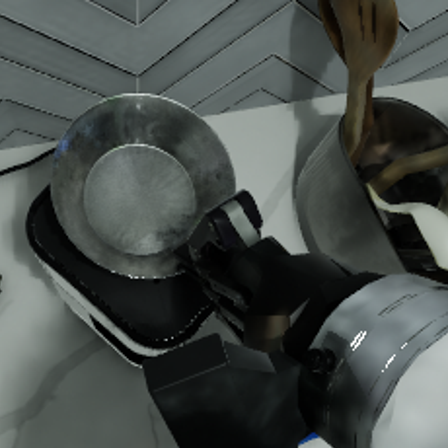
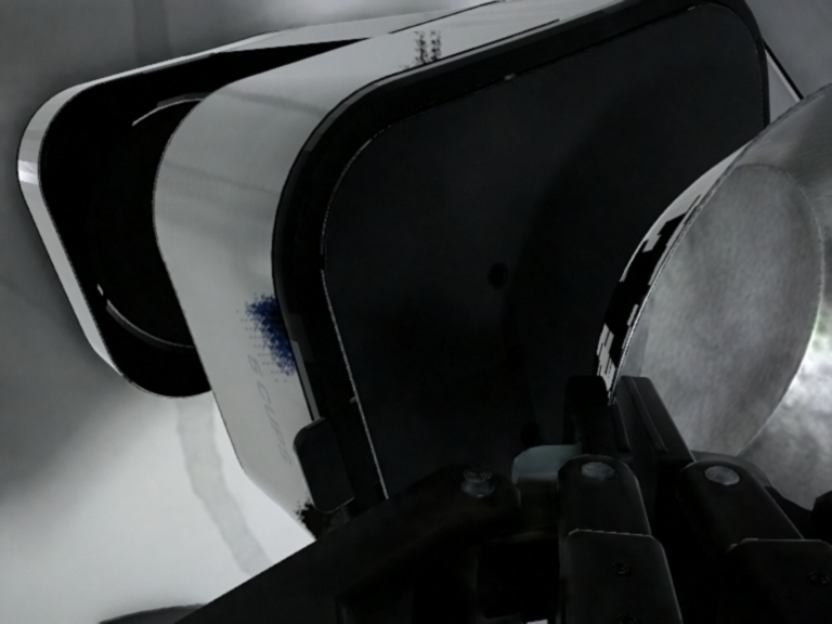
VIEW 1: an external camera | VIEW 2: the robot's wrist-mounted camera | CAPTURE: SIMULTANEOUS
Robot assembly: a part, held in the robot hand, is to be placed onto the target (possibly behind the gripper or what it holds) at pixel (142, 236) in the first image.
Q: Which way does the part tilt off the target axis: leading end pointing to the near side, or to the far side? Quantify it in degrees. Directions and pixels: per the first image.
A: near side, 1 degree

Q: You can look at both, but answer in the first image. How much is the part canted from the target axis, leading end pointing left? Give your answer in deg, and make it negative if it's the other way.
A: 6

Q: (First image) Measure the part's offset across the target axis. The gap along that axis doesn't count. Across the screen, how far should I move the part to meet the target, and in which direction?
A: 2.9 mm to the right

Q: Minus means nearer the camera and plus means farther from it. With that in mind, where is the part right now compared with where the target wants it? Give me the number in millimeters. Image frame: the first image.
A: +20.9 mm

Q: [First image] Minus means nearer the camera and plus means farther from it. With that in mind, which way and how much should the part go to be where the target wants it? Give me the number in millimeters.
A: -20.9 mm
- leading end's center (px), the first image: (139, 201)
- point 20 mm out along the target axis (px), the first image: (142, 228)
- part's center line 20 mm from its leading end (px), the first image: (142, 190)
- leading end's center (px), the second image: (711, 331)
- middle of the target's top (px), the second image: (600, 293)
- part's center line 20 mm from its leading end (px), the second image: (782, 359)
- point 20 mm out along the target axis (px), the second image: (665, 308)
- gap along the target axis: 20.8 mm
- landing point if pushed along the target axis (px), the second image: (644, 315)
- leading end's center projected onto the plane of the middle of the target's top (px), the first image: (139, 210)

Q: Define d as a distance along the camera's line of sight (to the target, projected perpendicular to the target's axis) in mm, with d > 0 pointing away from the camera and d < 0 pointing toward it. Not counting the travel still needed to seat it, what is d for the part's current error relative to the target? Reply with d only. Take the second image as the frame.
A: 20.9

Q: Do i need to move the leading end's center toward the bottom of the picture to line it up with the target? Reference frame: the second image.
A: no

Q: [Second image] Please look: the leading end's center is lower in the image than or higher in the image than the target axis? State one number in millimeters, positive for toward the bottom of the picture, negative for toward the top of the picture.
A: 3.0

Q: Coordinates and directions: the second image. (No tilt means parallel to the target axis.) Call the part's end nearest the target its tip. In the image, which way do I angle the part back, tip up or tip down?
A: Tip down

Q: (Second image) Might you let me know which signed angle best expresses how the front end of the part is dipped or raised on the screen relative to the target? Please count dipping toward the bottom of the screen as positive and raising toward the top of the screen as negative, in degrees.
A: -6°
